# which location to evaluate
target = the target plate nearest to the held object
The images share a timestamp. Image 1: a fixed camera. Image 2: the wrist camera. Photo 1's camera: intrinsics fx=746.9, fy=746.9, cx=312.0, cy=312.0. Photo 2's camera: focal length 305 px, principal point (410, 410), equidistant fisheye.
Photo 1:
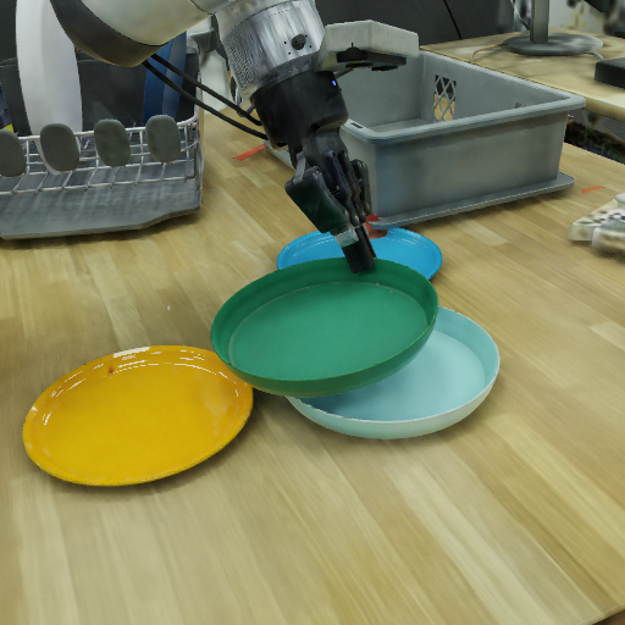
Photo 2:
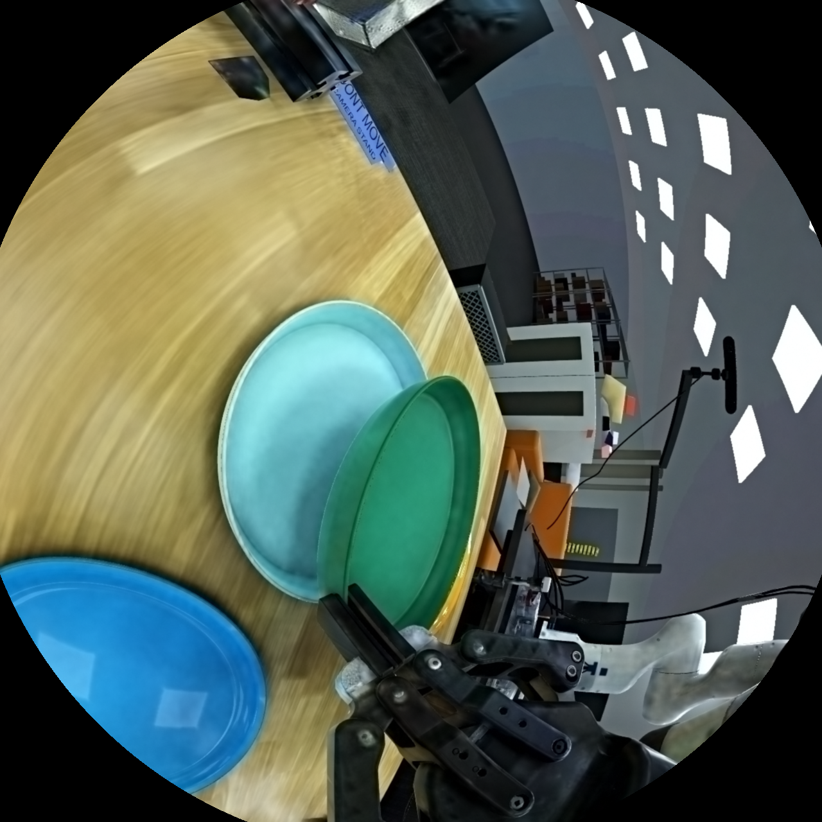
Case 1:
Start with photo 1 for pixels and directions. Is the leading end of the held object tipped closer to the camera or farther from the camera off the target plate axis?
farther
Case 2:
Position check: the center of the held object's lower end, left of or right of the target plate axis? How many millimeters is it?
left, 46.2 mm
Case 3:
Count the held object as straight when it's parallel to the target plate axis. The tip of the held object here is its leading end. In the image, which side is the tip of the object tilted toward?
Right
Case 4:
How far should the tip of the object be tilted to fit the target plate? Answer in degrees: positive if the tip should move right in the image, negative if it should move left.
-6°
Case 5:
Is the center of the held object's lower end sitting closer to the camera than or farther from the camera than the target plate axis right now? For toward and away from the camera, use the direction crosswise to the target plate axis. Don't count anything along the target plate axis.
farther
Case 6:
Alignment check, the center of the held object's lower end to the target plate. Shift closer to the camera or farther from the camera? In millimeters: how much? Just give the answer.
closer, 4.4 mm
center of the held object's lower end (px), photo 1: (327, 334)
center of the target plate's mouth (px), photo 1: (384, 352)
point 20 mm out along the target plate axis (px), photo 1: (383, 331)
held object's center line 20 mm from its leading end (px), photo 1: (323, 313)
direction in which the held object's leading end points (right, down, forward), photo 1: [0.16, 0.85, 0.51]
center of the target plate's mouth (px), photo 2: (368, 456)
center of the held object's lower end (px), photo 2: (406, 520)
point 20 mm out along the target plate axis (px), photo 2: (395, 459)
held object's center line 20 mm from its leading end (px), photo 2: (435, 527)
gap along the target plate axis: 15.9 mm
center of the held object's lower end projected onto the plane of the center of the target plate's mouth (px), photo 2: (386, 515)
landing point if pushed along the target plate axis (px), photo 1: (327, 350)
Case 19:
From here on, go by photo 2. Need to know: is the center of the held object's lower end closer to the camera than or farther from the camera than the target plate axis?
farther
